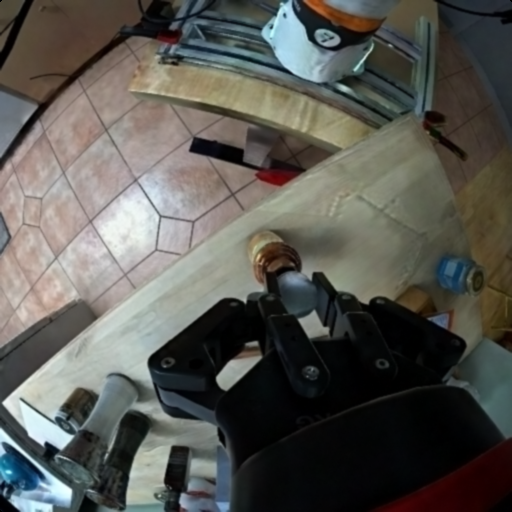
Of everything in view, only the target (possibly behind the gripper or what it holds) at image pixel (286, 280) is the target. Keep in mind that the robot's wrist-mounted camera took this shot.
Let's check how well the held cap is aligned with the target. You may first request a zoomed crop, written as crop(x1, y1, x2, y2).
crop(240, 240, 340, 340)
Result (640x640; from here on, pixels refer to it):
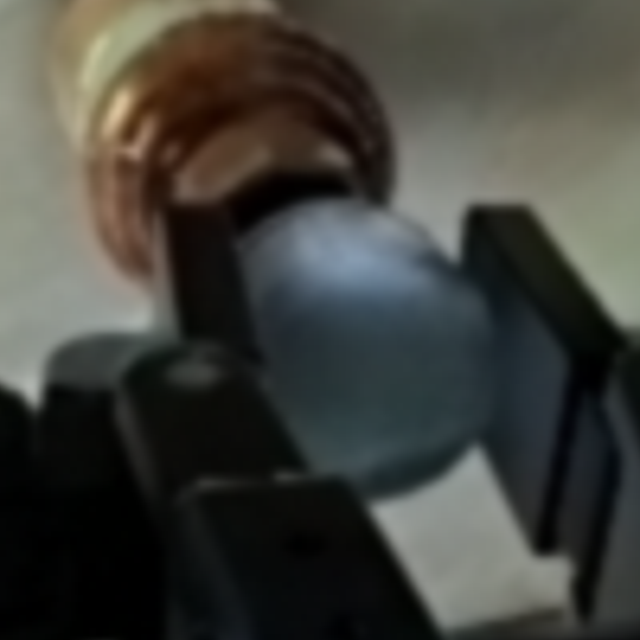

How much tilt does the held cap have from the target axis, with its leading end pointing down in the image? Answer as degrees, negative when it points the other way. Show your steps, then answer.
Leading end at [334, 330]
20 mm back along its center line: [370, 376]
If it were straight, that would be at [375, 396]
The difference has a component of 19.4 px up in the image
At about 9.44 px/mm, that's 19.4 / 9.44 = 2.1 mm
Its tail end leans asin(2.1 / 20) = 6° that way, so its leading end points down in the image
Answer: +6

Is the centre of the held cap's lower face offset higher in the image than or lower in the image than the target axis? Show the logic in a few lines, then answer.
Leading end at [334, 330], target at [299, 259]
Gap along the axis ≈ 4.8 mm
Pushed straight on, it lands at [325, 316]
Its miss has a component of 58.2 px down in the image
Scale that way ≈ 8.46 px/mm
Offset = 58.2 / 8.46 = 6.9 mm
Answer: lower

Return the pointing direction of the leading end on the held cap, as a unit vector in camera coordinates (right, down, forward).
[-0.04, -0.09, 1.00]

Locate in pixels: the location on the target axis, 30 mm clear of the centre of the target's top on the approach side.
[358, 349]

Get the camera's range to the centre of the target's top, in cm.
17.8 cm

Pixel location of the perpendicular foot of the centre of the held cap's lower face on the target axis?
[307, 271]
